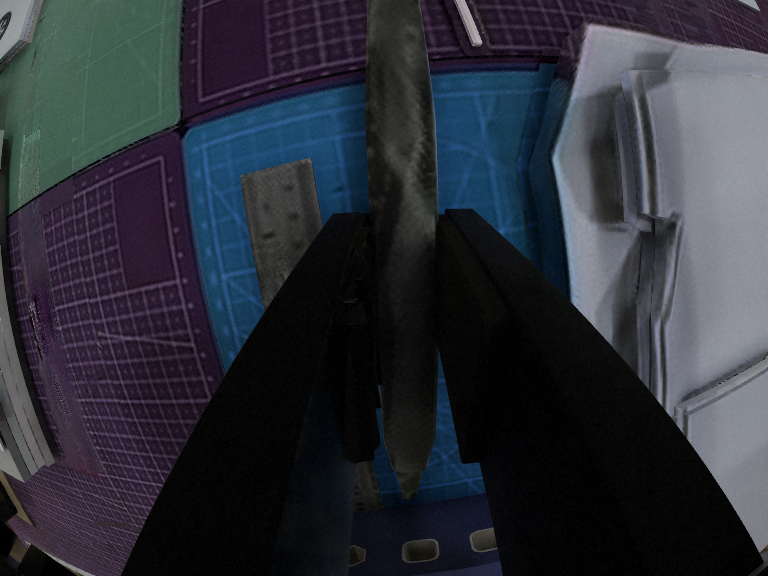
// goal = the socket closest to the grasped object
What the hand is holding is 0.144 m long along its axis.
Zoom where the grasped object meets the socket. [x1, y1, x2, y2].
[270, 356, 490, 576]
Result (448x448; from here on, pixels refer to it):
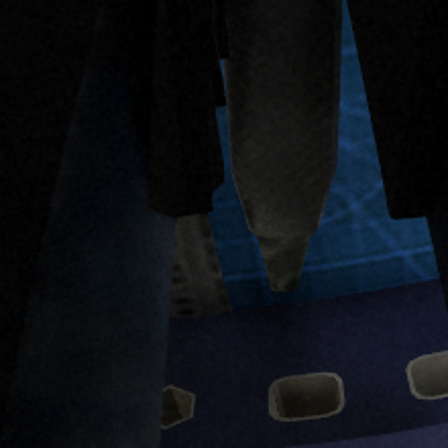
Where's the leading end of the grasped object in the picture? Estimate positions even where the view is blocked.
(284, 290)
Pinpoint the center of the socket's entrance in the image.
(306, 396)
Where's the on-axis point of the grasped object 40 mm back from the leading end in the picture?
(281, 92)
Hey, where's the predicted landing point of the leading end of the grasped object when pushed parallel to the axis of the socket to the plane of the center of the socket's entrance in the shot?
(306, 404)
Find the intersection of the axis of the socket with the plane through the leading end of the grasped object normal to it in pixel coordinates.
(283, 282)
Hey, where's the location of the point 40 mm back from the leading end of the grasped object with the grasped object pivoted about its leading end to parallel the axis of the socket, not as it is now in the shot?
(242, 73)
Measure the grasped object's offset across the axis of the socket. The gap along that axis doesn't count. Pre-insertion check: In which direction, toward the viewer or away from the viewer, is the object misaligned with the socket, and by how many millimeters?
Toward the viewer, 1.9 mm
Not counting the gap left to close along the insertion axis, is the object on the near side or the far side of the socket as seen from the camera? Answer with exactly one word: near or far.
near
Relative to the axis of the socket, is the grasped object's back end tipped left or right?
right
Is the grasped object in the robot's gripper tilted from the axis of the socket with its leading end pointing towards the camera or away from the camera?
away
